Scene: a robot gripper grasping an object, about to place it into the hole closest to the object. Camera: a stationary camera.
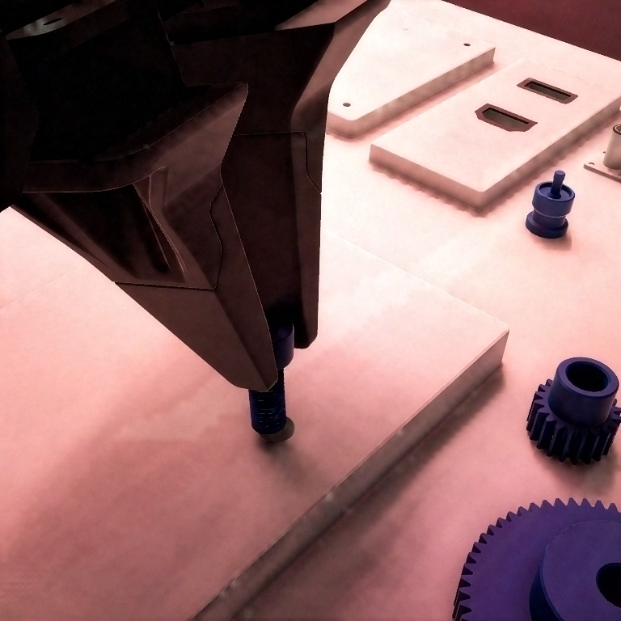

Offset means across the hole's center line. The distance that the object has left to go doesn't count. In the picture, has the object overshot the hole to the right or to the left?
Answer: It has overshot to the left.
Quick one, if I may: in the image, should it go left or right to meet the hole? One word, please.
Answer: right
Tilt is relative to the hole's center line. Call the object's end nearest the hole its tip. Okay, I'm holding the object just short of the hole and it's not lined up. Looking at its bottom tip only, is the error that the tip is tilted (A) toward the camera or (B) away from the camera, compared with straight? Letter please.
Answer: A
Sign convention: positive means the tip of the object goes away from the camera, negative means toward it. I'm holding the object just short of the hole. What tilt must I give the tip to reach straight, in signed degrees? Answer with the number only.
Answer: 3.1
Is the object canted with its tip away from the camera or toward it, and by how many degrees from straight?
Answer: Tip toward the camera, 3.1°
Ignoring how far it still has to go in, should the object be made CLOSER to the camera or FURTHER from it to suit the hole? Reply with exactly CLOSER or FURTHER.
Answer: FURTHER
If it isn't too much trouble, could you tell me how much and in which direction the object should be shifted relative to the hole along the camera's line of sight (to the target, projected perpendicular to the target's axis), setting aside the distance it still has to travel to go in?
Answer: 1.7 mm away from the camera
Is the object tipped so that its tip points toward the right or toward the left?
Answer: Its tip points toward the right.
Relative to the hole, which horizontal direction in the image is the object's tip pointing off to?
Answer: Right
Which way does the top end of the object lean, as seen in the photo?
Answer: Left
